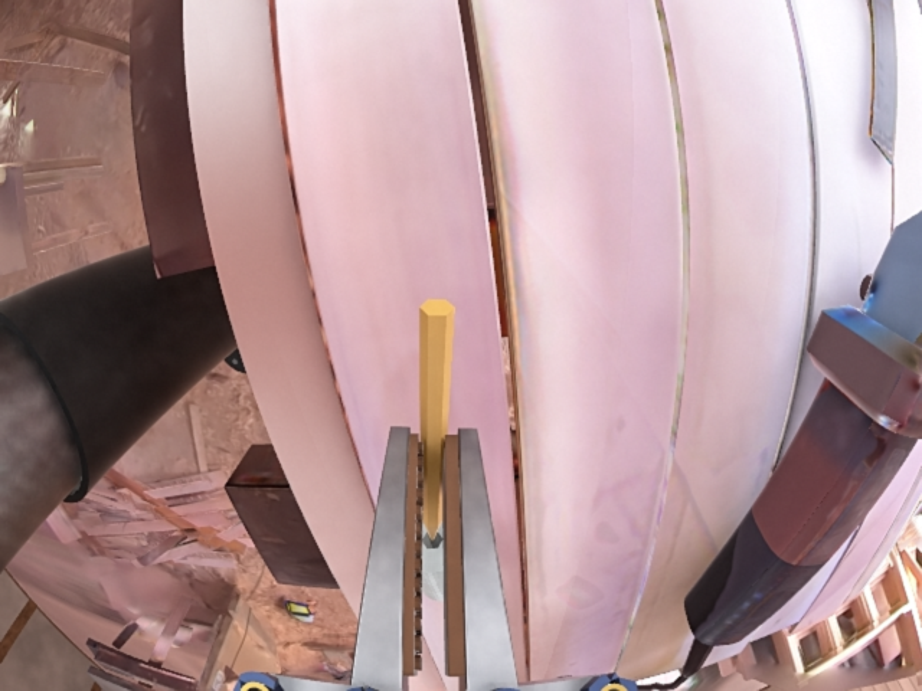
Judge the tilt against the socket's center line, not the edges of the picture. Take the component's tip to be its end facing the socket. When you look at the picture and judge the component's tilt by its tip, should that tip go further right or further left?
The tip should go further right.

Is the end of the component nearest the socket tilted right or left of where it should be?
left
